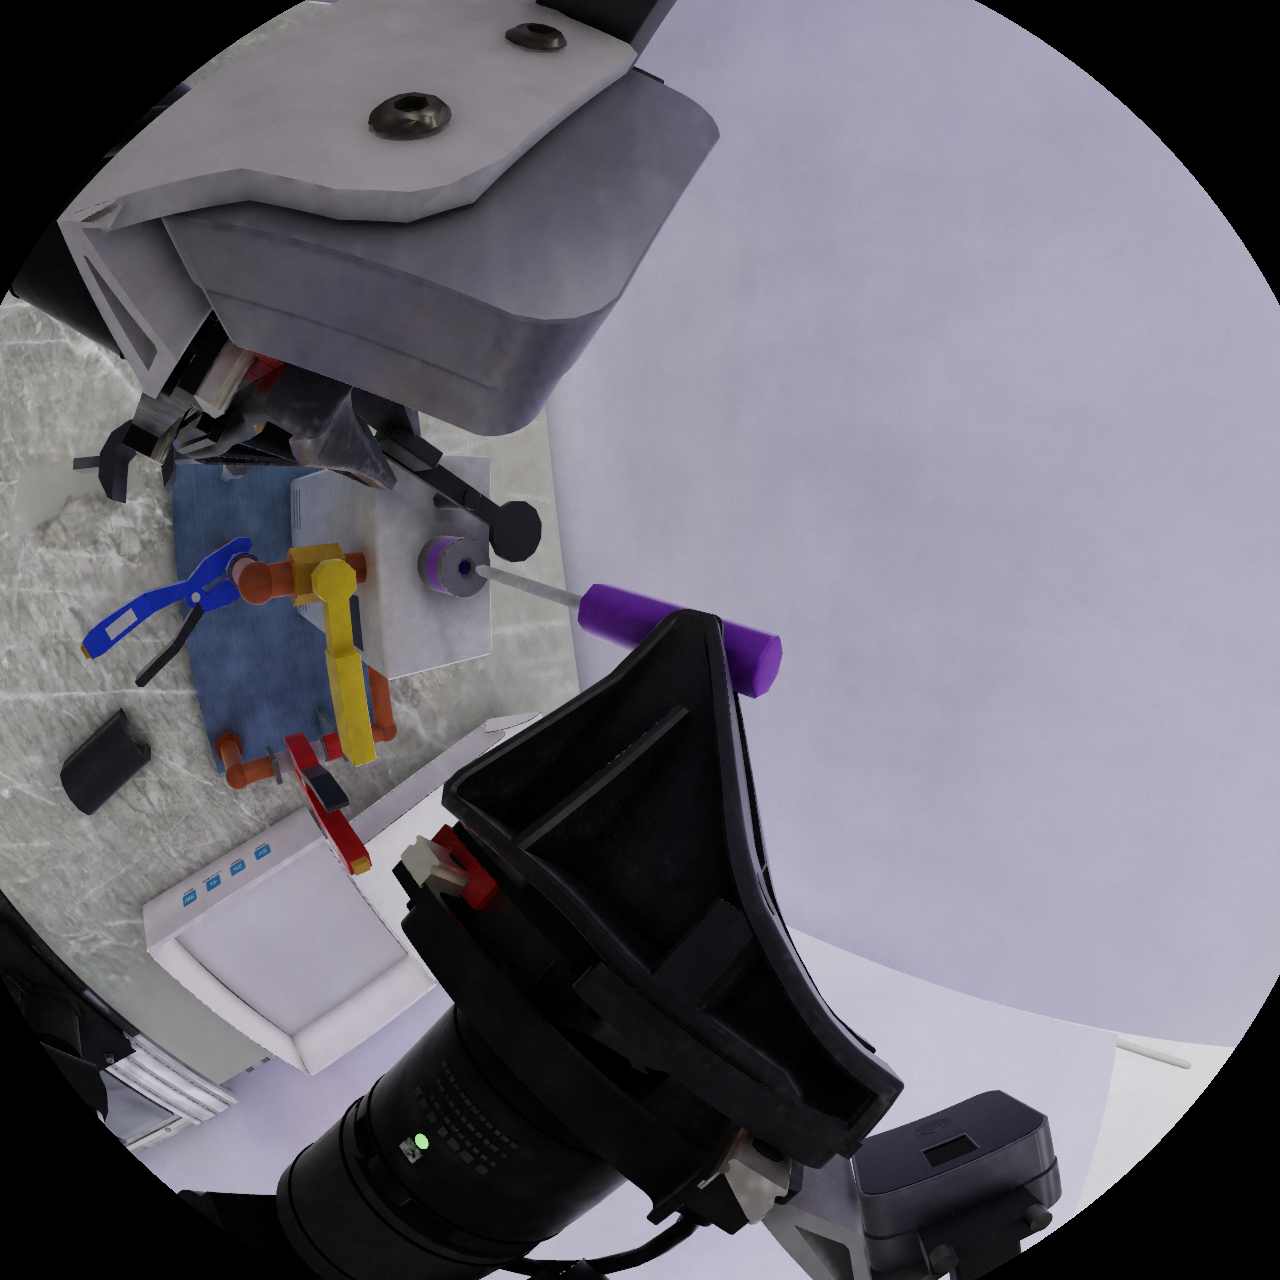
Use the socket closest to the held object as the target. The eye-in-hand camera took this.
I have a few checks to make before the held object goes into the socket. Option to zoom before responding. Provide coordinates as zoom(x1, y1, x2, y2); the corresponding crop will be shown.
zoom(430, 490, 550, 610)
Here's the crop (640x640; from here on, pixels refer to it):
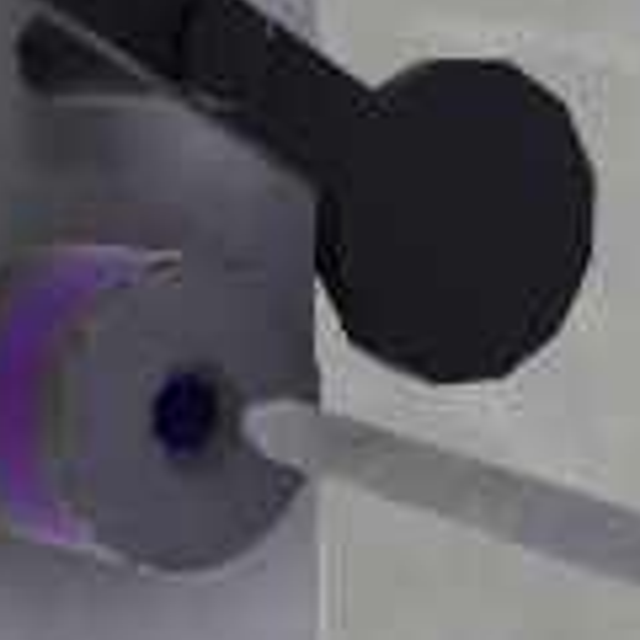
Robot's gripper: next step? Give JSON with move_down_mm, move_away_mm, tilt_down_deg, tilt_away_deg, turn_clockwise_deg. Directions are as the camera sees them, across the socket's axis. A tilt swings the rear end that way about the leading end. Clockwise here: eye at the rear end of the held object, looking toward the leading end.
{"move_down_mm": 0.6, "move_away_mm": 5.7, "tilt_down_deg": -4, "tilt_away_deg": -2, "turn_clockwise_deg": 0}
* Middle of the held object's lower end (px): [254, 420]
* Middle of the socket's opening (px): [193, 416]
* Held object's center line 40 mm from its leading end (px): [568, 525]
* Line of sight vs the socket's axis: 32 degrees
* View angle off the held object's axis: 36 degrees
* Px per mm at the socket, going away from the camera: 9.5
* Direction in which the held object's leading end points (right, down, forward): [-0.78, -0.28, 0.56]
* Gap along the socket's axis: 18 mm
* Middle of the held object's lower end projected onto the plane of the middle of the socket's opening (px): [140, 399]
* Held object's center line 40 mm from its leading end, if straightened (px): [565, 479]
